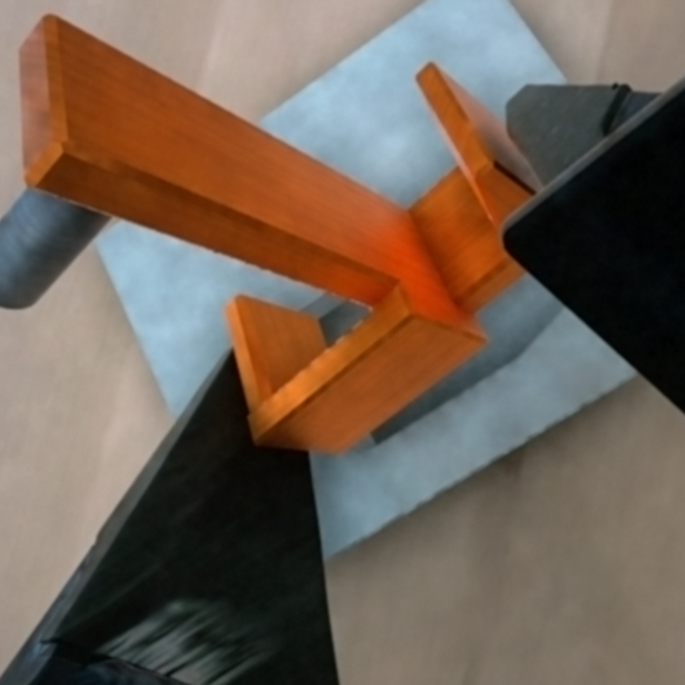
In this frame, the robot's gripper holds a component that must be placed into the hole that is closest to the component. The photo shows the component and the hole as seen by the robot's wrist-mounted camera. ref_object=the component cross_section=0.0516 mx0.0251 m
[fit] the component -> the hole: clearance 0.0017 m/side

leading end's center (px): (430, 299)
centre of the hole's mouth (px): (447, 304)
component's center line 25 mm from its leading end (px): (314, 251)
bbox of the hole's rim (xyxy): [290, 158, 598, 453]
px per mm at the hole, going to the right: 5.6
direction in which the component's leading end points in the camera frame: [0.58, 0.28, 0.76]

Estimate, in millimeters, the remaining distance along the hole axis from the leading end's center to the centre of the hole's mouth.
Hard to tell when looking along the axis: about 7 to 20 mm. A look from the side would help.
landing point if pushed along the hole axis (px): (449, 306)
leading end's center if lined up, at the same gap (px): (428, 296)

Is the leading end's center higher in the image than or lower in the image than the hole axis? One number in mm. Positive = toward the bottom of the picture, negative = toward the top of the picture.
0.4

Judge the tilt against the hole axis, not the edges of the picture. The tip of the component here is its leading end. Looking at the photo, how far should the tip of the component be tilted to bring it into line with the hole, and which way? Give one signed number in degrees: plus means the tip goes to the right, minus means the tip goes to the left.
-21°

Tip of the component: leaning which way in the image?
Right

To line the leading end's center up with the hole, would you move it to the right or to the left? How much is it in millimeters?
left, 0.3 mm

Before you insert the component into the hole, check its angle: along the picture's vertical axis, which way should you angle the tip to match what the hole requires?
Up

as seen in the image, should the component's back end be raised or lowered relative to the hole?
it should be lowered.

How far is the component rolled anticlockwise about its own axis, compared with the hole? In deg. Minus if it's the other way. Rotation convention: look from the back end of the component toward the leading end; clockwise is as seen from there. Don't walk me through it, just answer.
1
